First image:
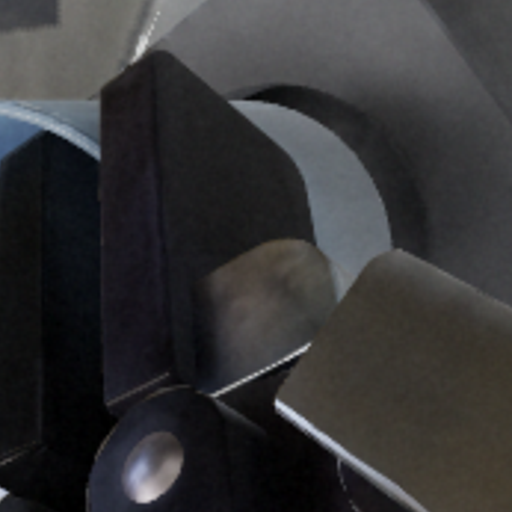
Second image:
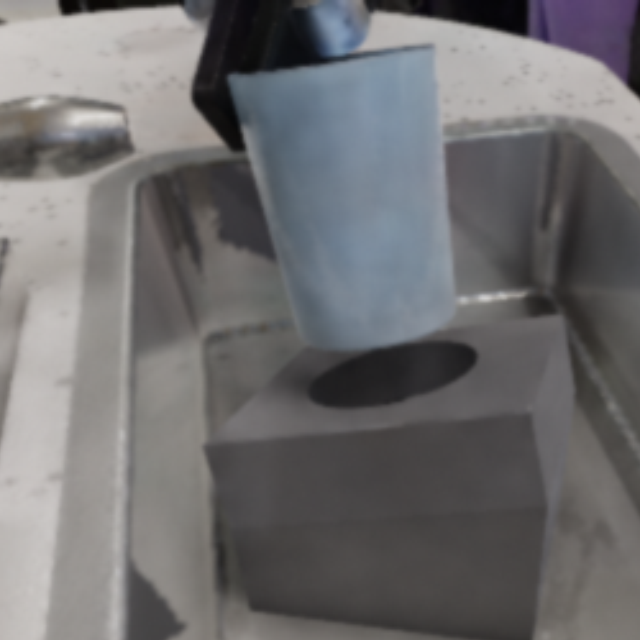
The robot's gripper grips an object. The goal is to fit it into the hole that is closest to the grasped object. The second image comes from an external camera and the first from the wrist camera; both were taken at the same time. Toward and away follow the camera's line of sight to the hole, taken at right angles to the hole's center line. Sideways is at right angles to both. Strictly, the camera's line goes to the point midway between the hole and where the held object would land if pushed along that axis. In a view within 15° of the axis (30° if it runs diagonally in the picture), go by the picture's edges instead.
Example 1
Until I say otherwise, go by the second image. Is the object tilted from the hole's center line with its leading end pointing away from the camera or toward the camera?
Away

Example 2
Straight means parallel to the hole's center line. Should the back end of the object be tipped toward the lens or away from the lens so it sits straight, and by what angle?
Away from the lens, 3°

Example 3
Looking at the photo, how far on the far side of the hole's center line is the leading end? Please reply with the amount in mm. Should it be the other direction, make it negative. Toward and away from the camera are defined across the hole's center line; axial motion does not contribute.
0.4

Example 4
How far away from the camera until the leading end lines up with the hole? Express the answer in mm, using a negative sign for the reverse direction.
-0.4

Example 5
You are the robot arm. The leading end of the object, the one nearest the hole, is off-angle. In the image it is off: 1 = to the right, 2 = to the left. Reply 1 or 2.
2
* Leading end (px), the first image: (251, 249)
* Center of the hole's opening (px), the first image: (276, 238)
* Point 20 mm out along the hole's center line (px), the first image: (231, 257)
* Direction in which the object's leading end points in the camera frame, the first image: [0.40, -0.08, 0.92]
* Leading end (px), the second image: (378, 323)
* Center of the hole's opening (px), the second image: (392, 372)
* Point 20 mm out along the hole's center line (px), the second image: (375, 301)
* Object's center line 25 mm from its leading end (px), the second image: (361, 229)
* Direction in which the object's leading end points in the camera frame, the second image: [0.13, 0.90, 0.41]
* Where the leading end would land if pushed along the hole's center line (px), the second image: (390, 372)
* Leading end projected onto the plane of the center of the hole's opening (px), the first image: (280, 236)
